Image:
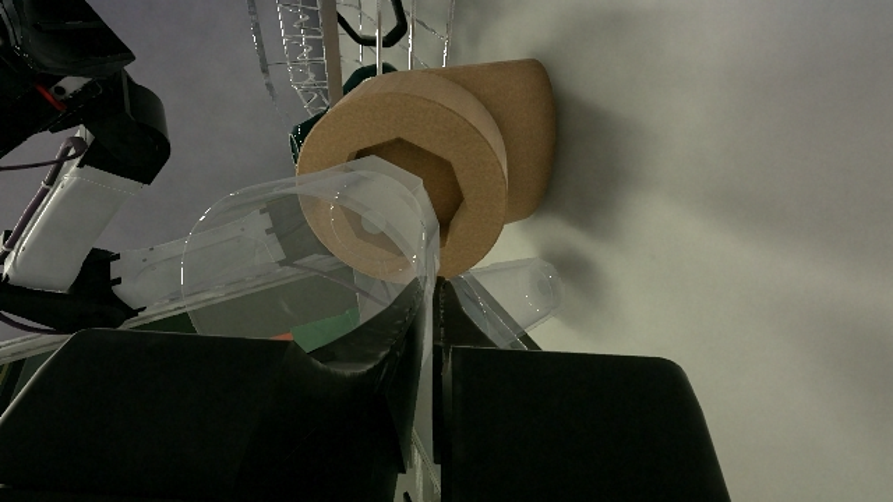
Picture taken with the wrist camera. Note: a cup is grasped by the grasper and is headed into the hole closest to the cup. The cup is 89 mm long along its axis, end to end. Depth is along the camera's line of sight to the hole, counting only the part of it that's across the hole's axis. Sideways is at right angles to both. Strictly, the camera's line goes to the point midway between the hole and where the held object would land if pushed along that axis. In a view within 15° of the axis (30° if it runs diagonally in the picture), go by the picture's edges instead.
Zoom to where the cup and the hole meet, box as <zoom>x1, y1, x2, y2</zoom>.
<zoom>140, 52, 590, 502</zoom>
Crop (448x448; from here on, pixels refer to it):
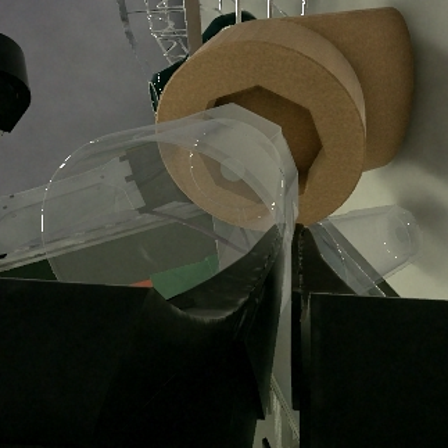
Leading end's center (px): (234, 167)
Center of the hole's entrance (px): (259, 150)
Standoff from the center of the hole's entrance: 21.9 mm
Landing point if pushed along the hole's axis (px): (243, 147)

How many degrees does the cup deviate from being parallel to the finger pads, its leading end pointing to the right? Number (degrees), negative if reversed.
+4

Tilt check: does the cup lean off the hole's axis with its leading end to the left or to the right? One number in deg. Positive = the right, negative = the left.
+5

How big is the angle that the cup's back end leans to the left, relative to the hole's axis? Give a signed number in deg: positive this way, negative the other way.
+5

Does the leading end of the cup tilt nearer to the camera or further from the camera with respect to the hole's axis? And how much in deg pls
Further, 10°
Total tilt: 11°
